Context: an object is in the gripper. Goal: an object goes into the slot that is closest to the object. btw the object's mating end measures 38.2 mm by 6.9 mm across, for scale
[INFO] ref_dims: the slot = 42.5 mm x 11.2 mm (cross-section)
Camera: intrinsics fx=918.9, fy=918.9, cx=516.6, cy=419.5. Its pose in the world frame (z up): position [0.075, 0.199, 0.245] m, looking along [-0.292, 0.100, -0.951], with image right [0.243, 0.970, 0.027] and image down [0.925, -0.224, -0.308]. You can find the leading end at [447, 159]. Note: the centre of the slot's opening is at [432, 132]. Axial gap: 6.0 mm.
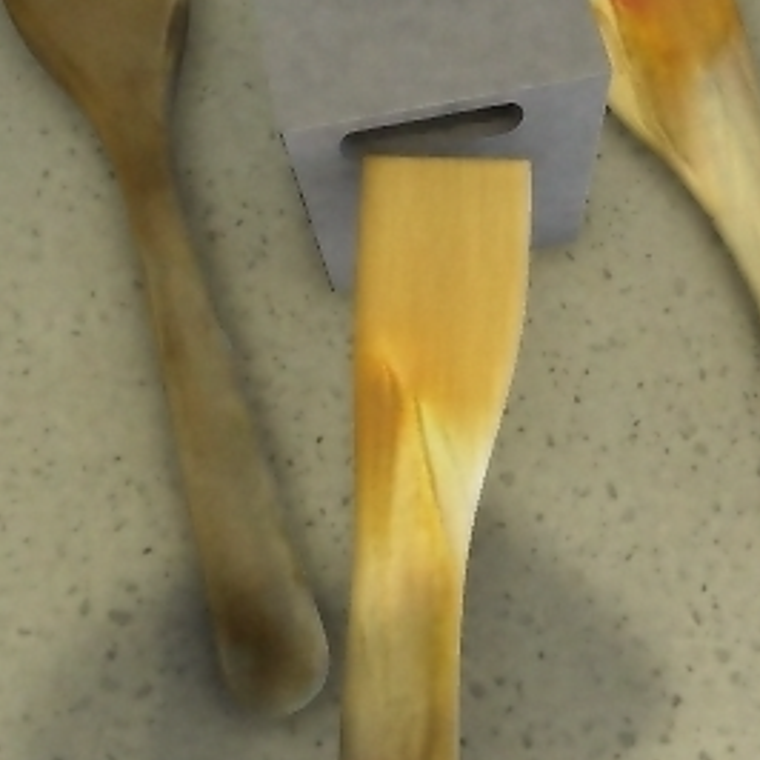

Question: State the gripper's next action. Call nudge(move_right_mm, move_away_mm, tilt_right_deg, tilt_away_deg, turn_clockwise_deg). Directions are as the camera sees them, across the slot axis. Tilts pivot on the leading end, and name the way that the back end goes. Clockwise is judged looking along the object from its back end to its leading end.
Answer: nudge(-1.7, -2.6, 14, 3, -1)
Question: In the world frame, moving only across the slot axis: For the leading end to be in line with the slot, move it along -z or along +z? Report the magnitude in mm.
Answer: 2.4 mm +z
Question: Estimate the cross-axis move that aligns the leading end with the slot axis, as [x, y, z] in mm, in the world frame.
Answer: [0.0, -1.9, 2.4]
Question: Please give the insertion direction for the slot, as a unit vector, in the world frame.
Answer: [-1.00, 0.00, 0.00]
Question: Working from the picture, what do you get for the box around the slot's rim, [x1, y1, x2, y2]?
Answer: [339, 104, 523, 160]
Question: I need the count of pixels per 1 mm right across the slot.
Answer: 4.4
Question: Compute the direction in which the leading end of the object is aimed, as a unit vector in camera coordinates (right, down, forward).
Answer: [-0.01, -0.95, 0.33]
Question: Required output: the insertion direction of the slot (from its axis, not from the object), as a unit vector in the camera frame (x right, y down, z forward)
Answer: [-0.24, -0.92, 0.29]
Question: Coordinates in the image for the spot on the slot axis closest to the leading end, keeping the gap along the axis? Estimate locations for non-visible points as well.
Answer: [438, 155]
